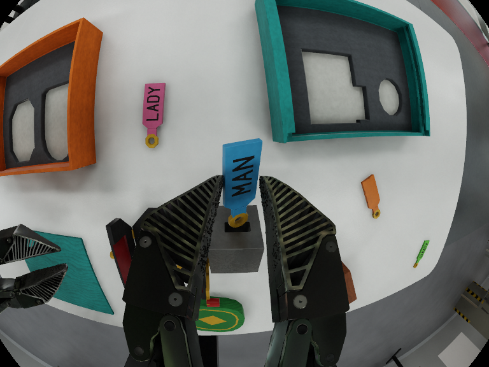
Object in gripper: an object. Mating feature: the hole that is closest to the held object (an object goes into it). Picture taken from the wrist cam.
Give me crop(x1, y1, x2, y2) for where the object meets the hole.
crop(170, 150, 270, 250)
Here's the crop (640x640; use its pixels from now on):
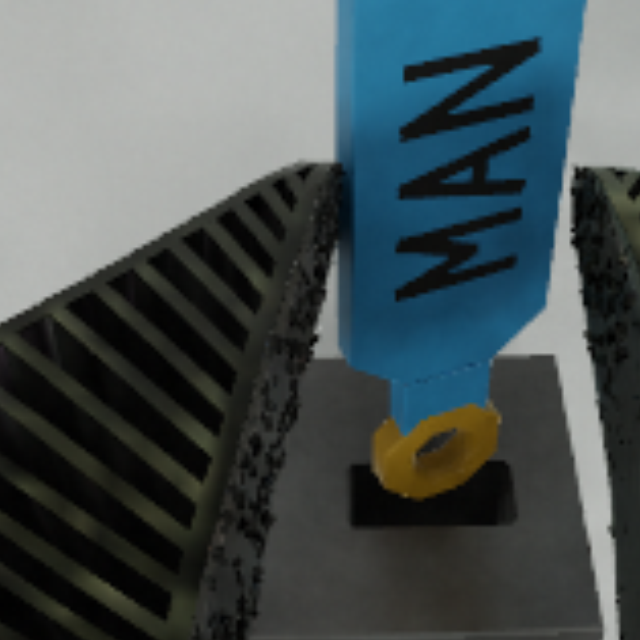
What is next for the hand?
Turn the object 22° clockwise, as seen from its tail end. Then guide it straight in.
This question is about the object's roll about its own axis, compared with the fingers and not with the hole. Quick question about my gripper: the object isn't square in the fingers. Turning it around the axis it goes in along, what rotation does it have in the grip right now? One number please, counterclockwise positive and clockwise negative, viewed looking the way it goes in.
28°
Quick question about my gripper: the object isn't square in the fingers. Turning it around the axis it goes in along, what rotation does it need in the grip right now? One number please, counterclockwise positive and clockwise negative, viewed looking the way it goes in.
-28°
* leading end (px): (433, 482)
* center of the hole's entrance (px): (430, 494)
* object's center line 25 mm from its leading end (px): (443, 326)
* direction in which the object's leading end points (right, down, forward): [-0.06, 0.78, 0.63]
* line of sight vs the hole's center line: 38°
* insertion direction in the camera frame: [-0.07, 0.77, 0.63]
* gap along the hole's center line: 1.5 mm
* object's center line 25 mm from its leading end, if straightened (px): (445, 327)
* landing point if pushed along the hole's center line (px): (433, 490)
